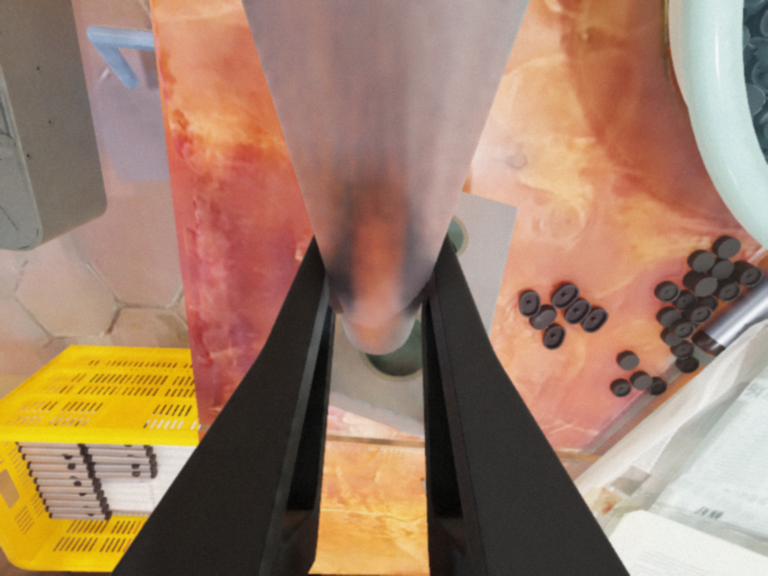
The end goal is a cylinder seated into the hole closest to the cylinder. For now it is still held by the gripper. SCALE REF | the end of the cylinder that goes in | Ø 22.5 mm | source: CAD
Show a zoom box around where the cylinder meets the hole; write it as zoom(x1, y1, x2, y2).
zoom(220, 40, 670, 490)
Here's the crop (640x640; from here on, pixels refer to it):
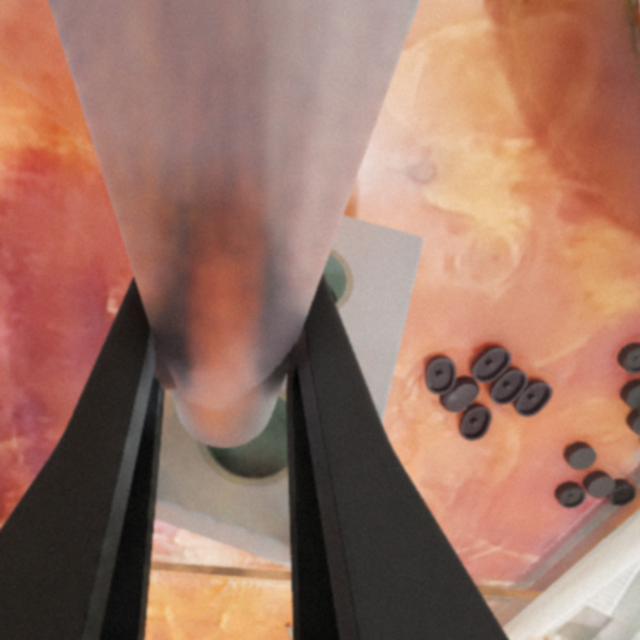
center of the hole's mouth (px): (252,431)
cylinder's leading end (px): (224,398)
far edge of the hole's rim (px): (258,388)
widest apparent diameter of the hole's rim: 97 px
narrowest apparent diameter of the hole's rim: 89 px
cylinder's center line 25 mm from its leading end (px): (225,365)
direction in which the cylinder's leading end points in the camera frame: [-0.02, 0.32, 0.95]
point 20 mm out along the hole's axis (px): (258,399)
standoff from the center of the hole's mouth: 24.8 mm
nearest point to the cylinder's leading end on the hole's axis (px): (260,391)
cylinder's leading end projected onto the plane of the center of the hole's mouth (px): (221,438)
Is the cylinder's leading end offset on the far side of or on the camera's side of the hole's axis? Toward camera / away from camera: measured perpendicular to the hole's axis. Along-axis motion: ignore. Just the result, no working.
camera's side
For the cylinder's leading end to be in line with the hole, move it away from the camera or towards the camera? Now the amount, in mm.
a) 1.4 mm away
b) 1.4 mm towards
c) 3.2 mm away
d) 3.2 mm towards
c
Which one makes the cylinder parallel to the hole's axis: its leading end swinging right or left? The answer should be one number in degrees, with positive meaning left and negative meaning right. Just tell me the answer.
0
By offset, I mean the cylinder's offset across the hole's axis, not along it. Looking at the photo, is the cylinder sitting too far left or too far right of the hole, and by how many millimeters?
Too far left, 7.9 mm
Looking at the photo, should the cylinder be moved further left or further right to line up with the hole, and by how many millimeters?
Further right, 7.9 mm
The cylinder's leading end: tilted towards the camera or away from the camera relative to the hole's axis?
away
